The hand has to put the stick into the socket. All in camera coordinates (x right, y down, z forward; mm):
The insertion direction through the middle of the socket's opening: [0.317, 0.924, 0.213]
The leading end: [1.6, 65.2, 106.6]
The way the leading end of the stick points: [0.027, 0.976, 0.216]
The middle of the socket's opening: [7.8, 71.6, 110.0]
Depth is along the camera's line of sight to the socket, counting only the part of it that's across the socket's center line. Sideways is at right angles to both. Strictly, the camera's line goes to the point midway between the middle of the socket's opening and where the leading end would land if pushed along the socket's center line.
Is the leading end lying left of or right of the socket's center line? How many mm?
left, 4.0 mm
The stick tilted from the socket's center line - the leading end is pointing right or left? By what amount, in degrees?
left, 16°
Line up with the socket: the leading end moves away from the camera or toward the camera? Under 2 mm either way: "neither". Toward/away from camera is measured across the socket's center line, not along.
neither
